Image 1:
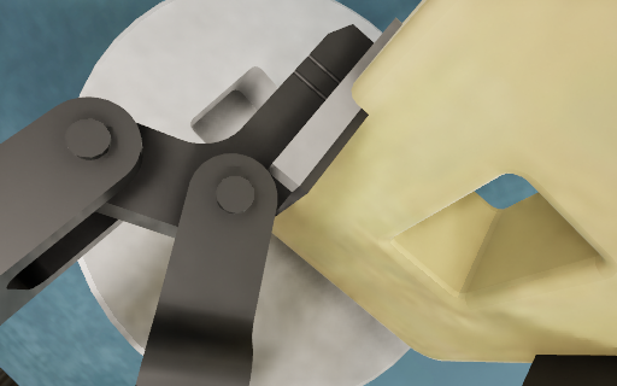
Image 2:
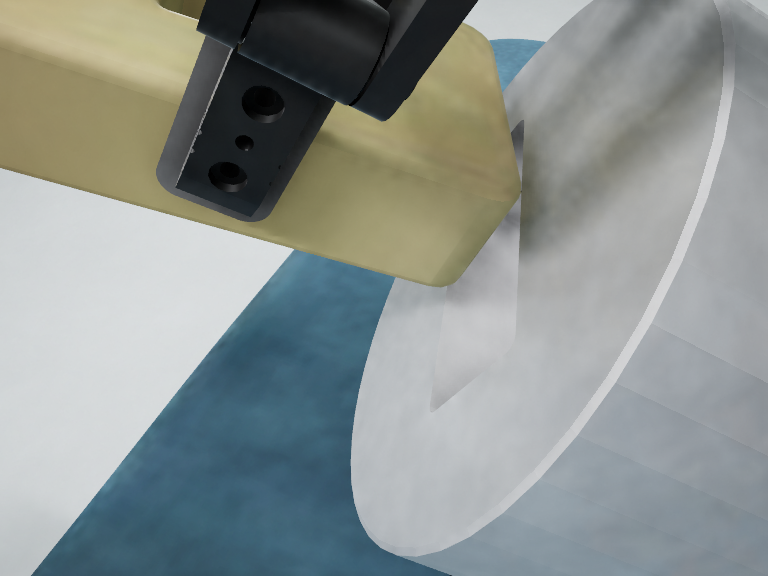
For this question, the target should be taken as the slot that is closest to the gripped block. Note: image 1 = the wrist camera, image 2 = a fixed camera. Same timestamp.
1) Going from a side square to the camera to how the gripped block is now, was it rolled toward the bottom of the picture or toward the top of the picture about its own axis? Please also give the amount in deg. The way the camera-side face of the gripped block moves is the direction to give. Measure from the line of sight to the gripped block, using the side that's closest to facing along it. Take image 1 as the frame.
33° down

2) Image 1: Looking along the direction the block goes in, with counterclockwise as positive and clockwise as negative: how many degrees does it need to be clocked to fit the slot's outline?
-3°

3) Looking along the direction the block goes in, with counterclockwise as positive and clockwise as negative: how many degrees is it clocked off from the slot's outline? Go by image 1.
3°

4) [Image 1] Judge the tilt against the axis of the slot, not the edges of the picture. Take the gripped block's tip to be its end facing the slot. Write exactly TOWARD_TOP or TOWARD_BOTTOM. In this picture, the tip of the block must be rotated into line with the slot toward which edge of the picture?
TOWARD_TOP

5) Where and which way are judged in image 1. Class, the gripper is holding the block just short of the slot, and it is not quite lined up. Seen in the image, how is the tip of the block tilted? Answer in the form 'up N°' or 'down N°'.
down 9°

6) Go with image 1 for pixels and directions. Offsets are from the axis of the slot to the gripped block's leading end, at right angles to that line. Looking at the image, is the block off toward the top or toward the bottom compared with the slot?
It's off toward the bottom of the image.

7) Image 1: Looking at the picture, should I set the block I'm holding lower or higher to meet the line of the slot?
higher

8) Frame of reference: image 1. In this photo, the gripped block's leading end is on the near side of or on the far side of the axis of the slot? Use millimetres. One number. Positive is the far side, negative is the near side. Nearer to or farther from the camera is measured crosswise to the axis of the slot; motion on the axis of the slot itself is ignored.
10.3

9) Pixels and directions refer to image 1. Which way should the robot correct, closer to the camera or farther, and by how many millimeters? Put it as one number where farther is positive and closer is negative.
-10.3 mm

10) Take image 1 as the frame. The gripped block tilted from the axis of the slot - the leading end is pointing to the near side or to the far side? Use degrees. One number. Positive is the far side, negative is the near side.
1

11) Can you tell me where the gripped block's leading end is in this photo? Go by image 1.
[358, 249]

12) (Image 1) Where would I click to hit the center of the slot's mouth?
[305, 180]

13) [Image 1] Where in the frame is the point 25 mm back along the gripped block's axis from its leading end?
[404, 232]

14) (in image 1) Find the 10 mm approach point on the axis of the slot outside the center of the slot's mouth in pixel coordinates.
[320, 175]

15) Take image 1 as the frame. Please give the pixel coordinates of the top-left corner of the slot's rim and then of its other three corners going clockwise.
[186, 123], [256, 63], [401, 227], [352, 295]

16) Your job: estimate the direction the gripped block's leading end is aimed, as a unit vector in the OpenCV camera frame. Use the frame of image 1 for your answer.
[-0.39, 0.30, 0.87]

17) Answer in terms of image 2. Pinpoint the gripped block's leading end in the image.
[480, 156]

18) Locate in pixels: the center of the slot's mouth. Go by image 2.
[480, 251]

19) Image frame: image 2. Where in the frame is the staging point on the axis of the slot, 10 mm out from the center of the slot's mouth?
[443, 233]

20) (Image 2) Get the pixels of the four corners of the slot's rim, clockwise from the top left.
[524, 115], [515, 345], [428, 416], [460, 195]

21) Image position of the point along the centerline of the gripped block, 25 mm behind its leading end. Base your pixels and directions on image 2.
[387, 122]

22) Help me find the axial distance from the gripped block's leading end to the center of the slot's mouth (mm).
6.0

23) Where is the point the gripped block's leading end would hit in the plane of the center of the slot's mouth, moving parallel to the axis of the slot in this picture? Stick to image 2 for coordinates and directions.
[500, 167]

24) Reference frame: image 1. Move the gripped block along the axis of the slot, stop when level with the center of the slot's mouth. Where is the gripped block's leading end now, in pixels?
[348, 250]
